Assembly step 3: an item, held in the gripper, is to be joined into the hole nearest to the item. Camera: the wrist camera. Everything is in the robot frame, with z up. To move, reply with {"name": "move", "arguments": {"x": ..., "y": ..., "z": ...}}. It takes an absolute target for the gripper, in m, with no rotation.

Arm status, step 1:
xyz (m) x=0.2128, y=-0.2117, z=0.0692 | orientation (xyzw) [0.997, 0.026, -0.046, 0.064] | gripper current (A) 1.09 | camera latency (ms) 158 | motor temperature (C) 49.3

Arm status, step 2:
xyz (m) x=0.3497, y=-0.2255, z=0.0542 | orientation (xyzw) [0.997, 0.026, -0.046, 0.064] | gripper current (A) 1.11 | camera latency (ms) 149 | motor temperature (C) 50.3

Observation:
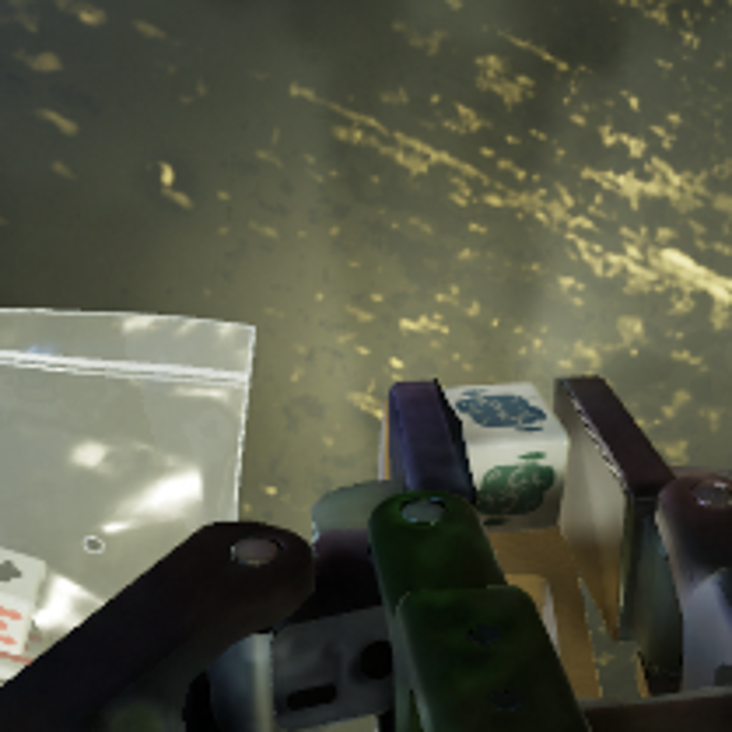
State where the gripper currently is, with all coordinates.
x=0.3497, y=-0.2255, z=0.0542
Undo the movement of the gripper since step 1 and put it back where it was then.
{"name": "move", "arguments": {"x": 0.2128, "y": -0.2117, "z": 0.0692}}
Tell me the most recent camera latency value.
149 ms
